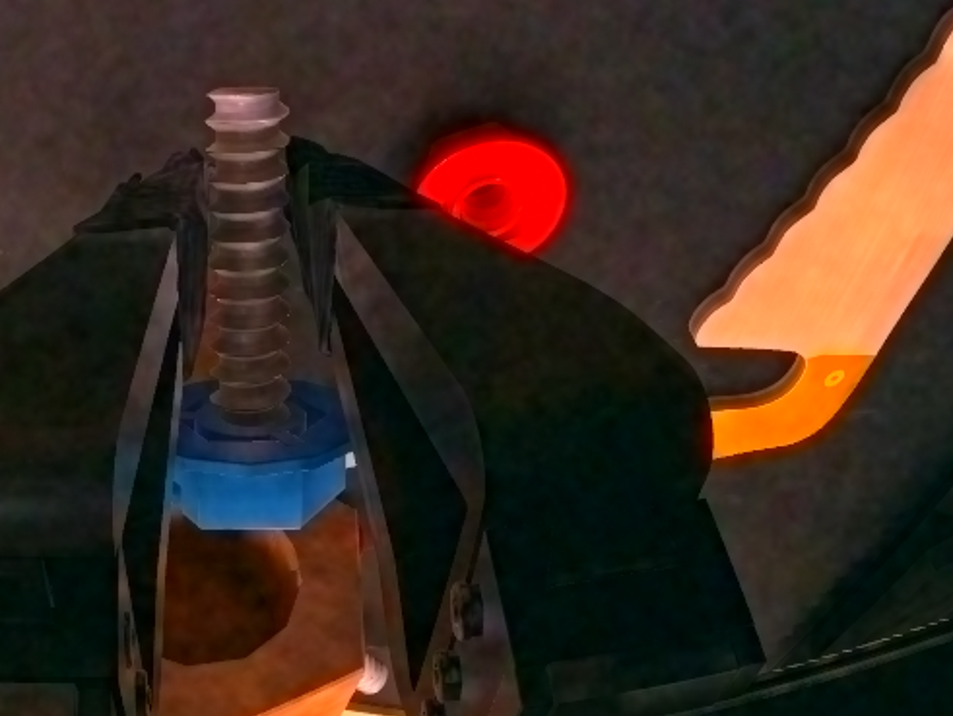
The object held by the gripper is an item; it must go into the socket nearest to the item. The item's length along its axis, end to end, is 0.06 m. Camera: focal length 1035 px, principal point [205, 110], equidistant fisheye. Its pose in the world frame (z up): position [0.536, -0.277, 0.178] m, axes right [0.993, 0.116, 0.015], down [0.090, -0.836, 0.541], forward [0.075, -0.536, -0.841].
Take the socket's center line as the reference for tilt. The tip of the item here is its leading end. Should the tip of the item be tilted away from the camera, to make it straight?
Yes
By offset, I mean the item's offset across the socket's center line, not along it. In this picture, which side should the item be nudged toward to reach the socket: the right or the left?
It should be nudged toward the left.
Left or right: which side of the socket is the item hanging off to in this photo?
right
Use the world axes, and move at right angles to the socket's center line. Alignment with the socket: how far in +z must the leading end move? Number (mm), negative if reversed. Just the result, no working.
1.1
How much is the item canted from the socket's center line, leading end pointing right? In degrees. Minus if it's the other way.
12
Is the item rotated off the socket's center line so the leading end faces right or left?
Right
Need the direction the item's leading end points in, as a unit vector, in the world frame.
[0.11, -0.88, 0.47]
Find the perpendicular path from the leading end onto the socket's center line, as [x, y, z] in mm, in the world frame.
[-6.3, 0.0, 1.1]
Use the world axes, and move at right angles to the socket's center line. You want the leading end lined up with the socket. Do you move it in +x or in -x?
-x
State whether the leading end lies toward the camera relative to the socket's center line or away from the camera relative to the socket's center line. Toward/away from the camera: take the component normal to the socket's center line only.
Away
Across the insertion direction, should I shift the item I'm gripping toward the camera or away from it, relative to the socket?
I should shift it toward the camera.
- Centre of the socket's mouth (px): [193, 571]
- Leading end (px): [250, 494]
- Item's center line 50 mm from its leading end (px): [247, 162]
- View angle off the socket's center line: 32°
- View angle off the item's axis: 64°
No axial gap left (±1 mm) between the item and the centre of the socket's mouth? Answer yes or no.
No
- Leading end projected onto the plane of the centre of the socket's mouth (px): [231, 567]
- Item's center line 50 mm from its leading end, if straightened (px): [312, 240]
